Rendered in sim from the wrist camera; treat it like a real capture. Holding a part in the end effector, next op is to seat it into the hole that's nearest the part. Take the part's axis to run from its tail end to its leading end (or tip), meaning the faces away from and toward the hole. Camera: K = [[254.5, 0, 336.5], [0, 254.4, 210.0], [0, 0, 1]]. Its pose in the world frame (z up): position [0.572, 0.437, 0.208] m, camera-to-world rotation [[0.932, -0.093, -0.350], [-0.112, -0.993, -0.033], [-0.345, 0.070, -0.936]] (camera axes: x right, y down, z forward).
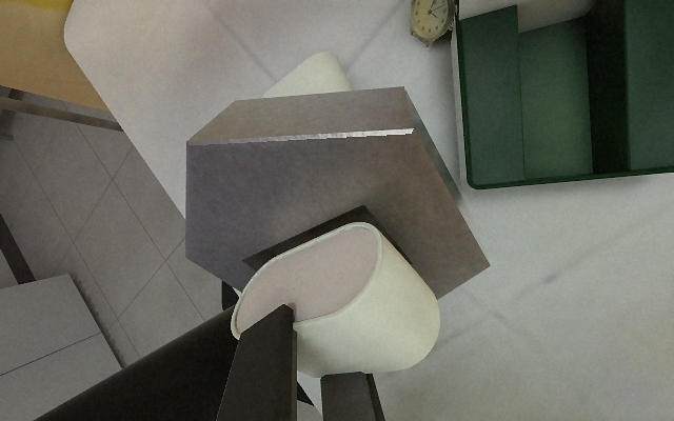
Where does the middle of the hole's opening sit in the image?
[322, 262]

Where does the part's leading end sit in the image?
[336, 266]

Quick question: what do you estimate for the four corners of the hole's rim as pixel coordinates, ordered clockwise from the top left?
[241, 260], [364, 203], [414, 264], [295, 299]

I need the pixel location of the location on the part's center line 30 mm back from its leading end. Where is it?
[325, 330]

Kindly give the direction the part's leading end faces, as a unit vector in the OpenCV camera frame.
[0.13, -0.66, 0.74]

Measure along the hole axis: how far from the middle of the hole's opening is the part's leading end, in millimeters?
4.1 mm

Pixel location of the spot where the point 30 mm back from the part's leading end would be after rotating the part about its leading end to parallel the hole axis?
[327, 331]

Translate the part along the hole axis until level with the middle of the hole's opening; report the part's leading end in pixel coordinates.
[337, 259]

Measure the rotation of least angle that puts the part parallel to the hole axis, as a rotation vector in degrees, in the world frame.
[1, 0, 0]

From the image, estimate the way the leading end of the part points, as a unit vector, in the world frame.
[-0.07, 0.62, -0.78]

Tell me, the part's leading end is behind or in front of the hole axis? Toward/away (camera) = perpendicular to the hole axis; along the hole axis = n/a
in front

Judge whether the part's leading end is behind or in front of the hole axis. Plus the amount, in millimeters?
in front, 4.1 mm

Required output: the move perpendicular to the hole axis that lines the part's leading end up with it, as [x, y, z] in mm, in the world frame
[-8.2, -1.0, 0.1]

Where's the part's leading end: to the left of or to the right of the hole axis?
right

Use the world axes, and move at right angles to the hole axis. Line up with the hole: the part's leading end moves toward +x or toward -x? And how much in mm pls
-x, 8.2 mm

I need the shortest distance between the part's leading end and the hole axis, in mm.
8.3 mm
